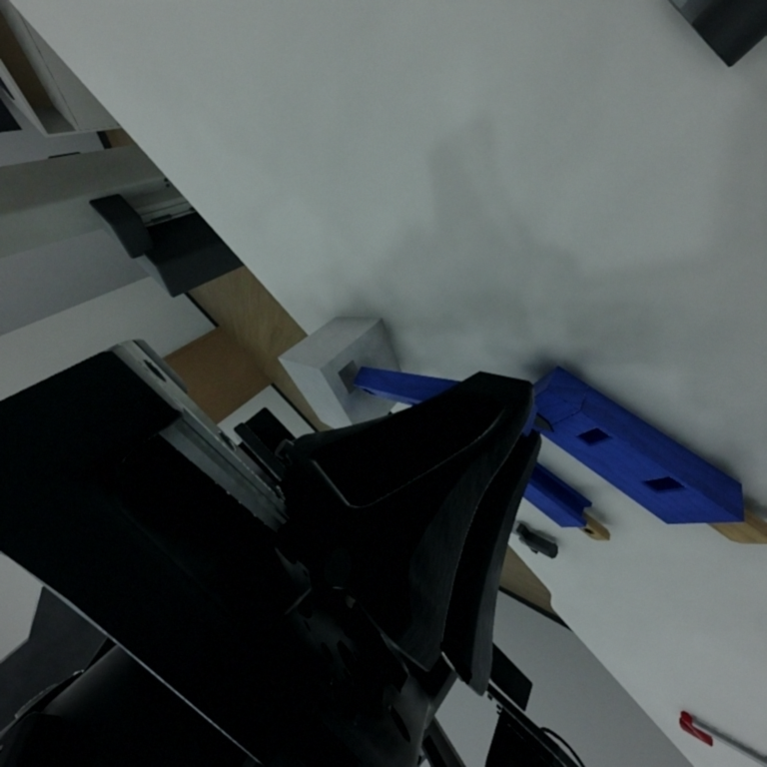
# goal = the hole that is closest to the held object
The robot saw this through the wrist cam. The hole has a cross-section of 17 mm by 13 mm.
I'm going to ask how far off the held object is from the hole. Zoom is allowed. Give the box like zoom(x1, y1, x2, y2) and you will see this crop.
zoom(310, 290, 470, 450)
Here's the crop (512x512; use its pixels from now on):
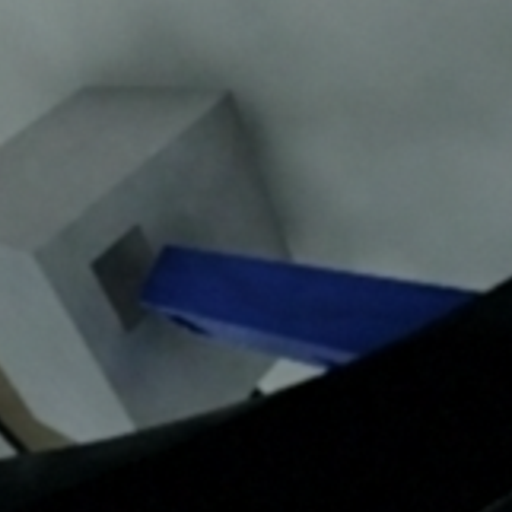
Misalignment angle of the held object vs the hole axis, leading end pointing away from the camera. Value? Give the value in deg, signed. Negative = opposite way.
6.3
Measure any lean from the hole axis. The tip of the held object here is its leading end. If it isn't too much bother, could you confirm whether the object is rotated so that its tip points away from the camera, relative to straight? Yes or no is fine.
Yes
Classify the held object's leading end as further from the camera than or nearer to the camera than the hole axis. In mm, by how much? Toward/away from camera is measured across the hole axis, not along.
9 mm further
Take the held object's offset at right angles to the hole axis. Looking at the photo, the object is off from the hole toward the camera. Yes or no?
No
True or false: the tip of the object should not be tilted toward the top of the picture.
False
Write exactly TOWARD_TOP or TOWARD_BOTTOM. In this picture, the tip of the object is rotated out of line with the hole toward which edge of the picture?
TOWARD_BOTTOM
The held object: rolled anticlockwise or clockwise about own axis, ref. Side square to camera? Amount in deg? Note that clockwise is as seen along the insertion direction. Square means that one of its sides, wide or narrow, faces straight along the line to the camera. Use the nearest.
16.0° clockwise
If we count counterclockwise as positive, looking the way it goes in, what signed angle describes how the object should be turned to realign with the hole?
-26.2°
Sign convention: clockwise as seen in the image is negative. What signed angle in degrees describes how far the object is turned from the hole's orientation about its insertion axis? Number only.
26.2
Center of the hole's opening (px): (132, 279)
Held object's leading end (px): (179, 290)
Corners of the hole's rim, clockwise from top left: (88, 264), (138, 221), (172, 292), (127, 335)
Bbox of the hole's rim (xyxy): [88, 221, 172, 335]
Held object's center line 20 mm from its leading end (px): (248, 305)
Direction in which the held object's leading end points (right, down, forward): [-0.65, -0.14, 0.75]
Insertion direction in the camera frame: [-0.72, -0.19, 0.67]
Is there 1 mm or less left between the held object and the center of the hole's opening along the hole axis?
No
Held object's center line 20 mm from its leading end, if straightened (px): (256, 311)
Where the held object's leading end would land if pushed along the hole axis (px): (166, 286)
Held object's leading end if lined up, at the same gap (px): (145, 282)
